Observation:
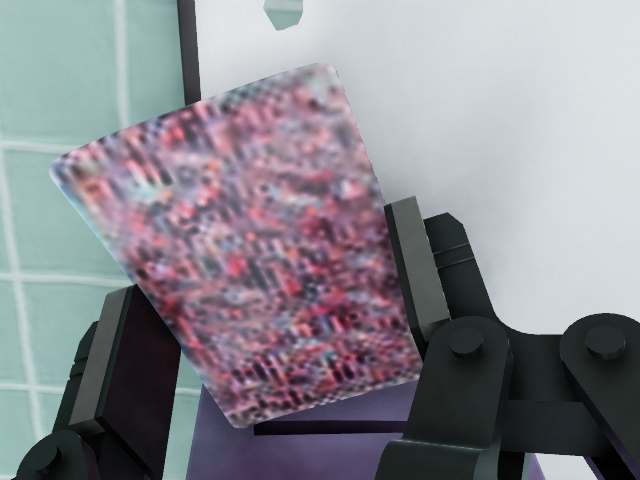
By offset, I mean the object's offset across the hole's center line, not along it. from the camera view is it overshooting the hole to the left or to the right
to the left

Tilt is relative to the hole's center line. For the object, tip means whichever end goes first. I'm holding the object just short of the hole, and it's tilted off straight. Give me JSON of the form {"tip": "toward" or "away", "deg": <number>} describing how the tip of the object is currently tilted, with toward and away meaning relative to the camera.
{"tip": "away", "deg": 11}

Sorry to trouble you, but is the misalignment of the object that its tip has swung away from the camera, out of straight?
Yes

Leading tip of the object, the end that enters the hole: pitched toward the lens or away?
Away

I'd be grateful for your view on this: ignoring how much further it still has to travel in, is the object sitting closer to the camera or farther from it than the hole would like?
closer

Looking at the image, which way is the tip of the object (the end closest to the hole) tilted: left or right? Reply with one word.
right

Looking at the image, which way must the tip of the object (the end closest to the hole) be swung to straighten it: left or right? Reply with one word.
left

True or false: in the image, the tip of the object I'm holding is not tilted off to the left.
True
